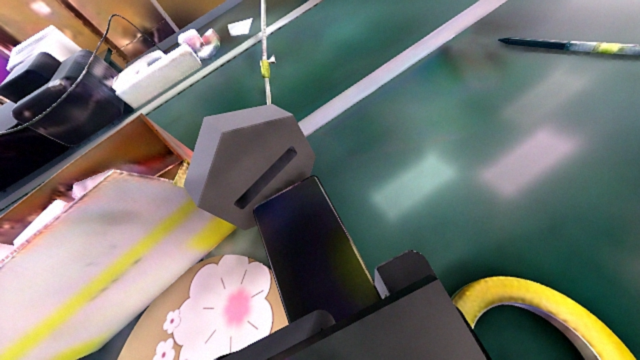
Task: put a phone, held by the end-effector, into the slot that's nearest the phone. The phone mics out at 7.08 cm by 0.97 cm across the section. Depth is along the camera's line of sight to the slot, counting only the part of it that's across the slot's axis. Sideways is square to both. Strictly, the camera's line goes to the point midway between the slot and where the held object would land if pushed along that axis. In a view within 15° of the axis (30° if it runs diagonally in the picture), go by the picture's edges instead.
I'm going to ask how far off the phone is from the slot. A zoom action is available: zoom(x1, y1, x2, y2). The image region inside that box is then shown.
zoom(180, 50, 460, 330)
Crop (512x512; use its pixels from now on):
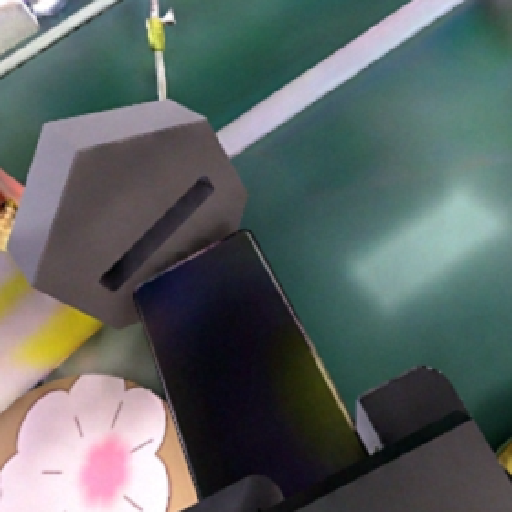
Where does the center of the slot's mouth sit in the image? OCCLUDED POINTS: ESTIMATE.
(159, 232)
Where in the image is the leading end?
(191, 259)
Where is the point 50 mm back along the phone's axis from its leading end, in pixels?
(227, 343)
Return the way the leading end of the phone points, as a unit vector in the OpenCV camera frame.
[-0.42, -0.78, 0.47]
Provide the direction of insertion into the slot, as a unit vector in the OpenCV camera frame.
[-0.68, -0.48, 0.55]
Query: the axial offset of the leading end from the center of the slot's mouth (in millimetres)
11.7 mm
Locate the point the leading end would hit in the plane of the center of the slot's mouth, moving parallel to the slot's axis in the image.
(179, 248)
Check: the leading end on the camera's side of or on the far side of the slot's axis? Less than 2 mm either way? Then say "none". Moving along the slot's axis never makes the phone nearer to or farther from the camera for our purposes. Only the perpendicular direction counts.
Far side
